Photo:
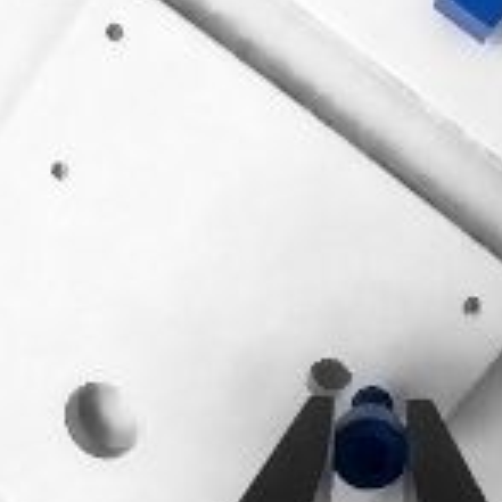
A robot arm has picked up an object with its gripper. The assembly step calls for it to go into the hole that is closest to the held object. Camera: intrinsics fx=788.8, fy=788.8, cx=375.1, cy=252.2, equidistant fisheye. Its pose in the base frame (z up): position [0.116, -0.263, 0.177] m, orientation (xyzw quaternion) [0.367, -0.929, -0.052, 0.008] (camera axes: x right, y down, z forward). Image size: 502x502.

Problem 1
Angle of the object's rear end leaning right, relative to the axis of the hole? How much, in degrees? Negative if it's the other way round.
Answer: 0

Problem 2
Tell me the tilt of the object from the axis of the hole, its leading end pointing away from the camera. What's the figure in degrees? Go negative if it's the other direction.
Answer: 0

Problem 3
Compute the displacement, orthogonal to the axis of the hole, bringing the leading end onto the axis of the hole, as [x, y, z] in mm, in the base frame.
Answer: [8.7, 3.3, 0.0]

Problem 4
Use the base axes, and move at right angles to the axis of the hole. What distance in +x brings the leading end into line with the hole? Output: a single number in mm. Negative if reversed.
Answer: 8.7

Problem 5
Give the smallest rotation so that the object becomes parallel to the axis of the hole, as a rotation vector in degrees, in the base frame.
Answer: [0, 0, 0]

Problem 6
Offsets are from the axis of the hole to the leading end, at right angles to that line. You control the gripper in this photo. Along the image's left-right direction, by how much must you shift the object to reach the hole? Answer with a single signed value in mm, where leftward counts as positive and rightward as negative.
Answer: +9.1 mm

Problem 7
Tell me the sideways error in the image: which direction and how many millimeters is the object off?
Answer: Right, 9.1 mm

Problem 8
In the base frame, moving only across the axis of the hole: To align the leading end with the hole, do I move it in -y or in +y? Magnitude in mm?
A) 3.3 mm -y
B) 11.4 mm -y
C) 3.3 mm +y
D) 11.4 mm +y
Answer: C

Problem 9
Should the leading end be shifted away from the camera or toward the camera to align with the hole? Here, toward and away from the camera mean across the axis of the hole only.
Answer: Toward

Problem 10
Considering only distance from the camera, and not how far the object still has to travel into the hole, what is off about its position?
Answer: It is too far from the camera

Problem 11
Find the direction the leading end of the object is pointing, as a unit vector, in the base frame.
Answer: [0.00, 0.01, -1.00]
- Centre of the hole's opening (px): [329, 381]
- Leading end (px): [372, 405]
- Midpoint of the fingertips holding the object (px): [365, 416]
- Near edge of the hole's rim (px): [333, 359]
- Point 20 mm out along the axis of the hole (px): [320, 411]
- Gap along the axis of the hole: 4.4 mm
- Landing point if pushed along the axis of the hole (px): [372, 398]
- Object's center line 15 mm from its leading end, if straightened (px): [369, 429]
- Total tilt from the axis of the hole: 1°
